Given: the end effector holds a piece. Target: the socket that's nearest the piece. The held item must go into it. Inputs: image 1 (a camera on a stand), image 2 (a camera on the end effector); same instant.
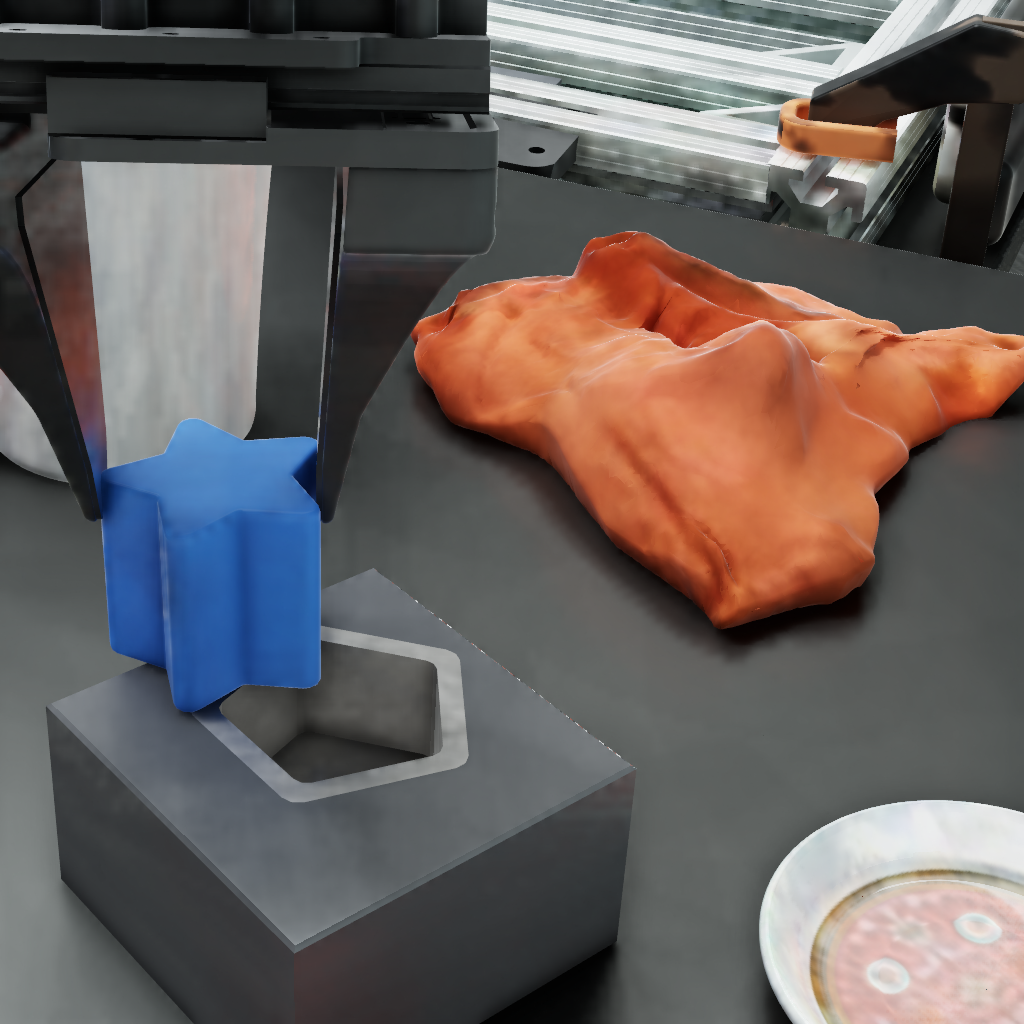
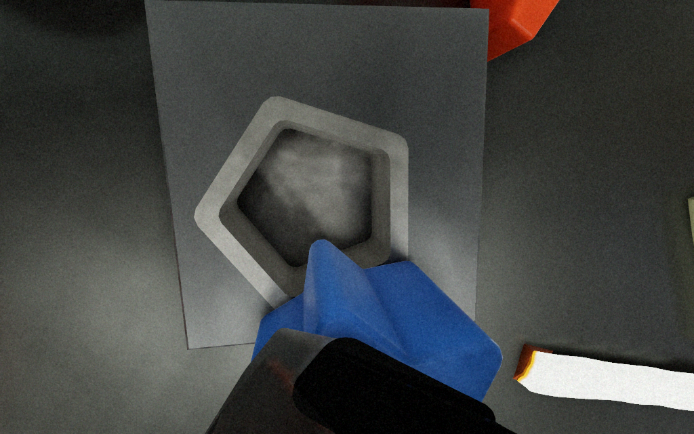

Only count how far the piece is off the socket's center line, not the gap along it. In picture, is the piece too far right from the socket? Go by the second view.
Yes
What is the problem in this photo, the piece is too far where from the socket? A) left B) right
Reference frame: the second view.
B
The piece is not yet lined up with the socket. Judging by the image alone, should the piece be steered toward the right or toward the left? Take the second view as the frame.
Toward the left
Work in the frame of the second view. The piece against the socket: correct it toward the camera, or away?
toward the camera
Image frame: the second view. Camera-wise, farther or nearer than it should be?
Farther
